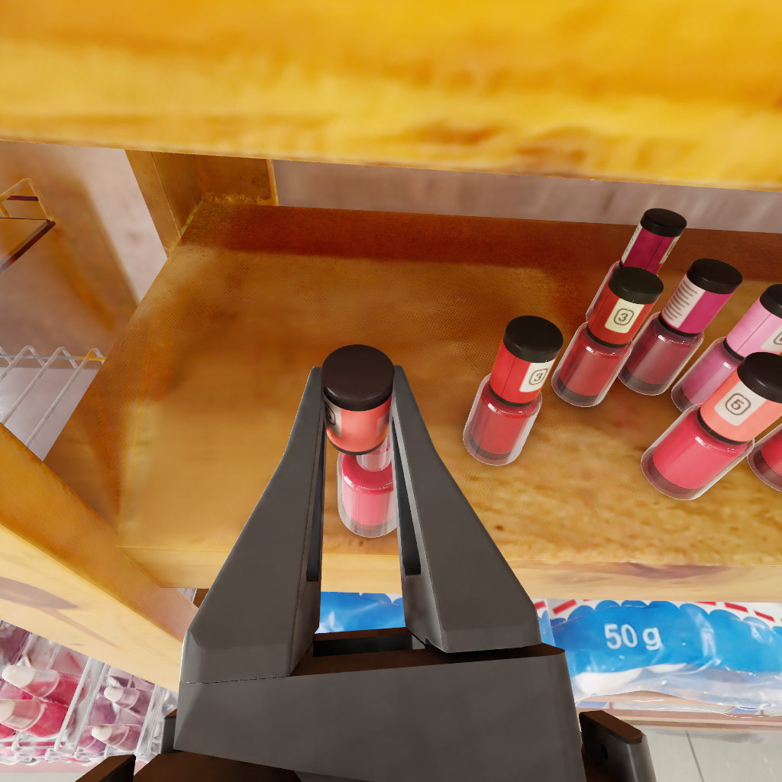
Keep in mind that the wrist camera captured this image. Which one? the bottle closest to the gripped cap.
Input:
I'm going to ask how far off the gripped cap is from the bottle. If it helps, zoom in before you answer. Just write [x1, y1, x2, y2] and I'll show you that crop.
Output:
[260, 340, 430, 510]
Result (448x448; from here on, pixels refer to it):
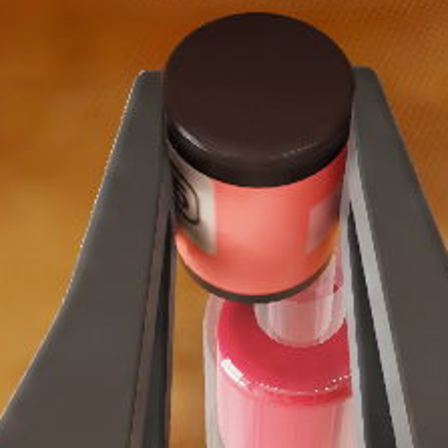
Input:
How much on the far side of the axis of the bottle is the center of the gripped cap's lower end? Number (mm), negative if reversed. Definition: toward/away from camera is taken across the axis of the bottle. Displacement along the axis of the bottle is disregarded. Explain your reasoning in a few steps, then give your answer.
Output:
Lower end at (255, 232), bottle at (302, 261)
Gap along the axis ≈ 3.7 mm
Pushed straight on, it lands at (255, 248)
Its miss has a component of 12.3 px to the far side
Scale that way ≈ 6.09 px/mm
Offset = 12.3 / 6.09 = 2.0 mm
So: 2.0
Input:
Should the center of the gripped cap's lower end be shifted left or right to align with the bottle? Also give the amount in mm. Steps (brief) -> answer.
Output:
Lower end at (255, 232), bottle at (302, 261)
Gap along the axis ≈ 3.7 mm
Pushed straight on, it lands at (255, 248)
Its miss has a component of 46.8 px left
Scale that way ≈ 7.39 px/mm
Offset = 46.8 / 7.39 = 6.3 mm
So: Right, 6.3 mm
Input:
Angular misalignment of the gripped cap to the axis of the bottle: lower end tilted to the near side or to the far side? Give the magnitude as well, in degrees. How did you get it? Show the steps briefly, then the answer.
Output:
If it were straight, the gripped cap would be seen about 36° from end-on
It's seen about 32° from end-on
Its tail end leans 36 - 32 = 4° to the near side, so its lower end points to the far side
So: Far side, 4°
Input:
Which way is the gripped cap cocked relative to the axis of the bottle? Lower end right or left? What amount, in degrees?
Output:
Left, 1°
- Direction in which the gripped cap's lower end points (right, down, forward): [-0.08, 0.61, 0.79]
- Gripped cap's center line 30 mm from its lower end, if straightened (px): (253, 77)
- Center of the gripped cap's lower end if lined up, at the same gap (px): (302, 245)
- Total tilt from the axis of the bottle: 4°
